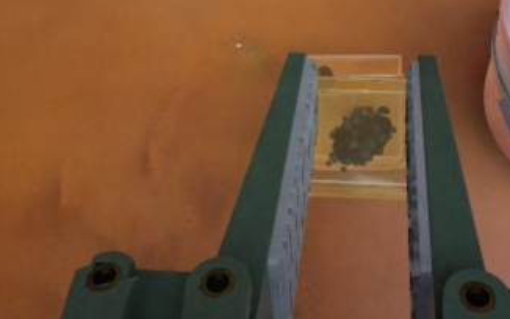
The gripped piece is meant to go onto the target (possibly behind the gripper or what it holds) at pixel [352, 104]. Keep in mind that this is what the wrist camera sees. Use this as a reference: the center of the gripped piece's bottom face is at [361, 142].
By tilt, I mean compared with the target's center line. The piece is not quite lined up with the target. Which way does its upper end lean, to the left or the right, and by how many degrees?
To the right, 3°

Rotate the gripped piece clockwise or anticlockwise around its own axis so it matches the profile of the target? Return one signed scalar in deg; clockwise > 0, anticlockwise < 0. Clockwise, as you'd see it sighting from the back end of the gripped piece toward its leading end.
0

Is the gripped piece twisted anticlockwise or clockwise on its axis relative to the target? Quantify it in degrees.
0 deg

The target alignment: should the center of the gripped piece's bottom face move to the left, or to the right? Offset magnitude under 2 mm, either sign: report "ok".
left

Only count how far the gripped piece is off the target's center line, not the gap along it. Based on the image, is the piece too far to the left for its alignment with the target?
No

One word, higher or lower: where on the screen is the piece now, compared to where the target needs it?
lower

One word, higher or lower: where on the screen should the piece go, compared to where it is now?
higher

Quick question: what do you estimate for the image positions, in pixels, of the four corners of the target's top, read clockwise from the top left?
[306, 54], [402, 54], [402, 159], [300, 157]

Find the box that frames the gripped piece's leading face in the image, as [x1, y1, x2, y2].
[307, 89, 413, 201]

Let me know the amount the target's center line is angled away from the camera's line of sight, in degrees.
16 deg

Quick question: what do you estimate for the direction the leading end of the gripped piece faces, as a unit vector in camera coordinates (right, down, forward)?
[0.08, 0.42, 0.90]

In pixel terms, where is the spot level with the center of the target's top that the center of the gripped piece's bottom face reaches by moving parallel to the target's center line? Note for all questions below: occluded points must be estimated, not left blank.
[362, 144]

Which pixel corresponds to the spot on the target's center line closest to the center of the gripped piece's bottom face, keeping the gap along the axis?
[351, 102]

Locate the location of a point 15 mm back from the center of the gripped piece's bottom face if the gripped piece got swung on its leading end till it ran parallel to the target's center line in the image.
[357, 130]

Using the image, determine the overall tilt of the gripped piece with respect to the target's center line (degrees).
3 deg
